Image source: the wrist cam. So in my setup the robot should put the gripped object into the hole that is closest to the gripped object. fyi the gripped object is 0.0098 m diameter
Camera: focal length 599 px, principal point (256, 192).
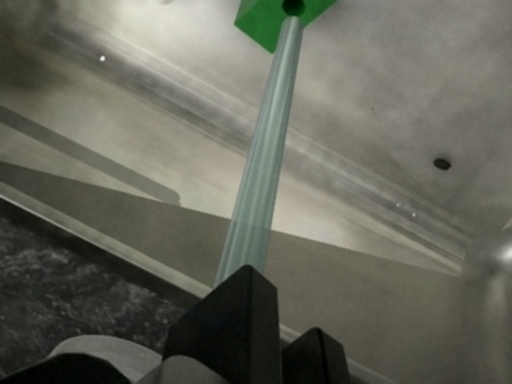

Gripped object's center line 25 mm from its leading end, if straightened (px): (284, 63)
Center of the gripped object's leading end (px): (292, 26)
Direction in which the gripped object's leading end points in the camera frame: [0.12, -0.54, 0.83]
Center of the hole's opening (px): (293, 6)
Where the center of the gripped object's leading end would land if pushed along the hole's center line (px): (298, 1)

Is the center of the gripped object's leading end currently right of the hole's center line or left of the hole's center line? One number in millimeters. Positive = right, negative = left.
1.6
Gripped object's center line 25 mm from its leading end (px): (288, 45)

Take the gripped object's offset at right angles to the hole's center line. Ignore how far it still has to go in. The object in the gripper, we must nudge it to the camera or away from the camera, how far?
Away from the camera, 3.3 mm.

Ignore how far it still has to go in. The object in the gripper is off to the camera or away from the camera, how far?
To the camera, 3.3 mm.
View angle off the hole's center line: 37°

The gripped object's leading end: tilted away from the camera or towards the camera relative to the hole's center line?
Away
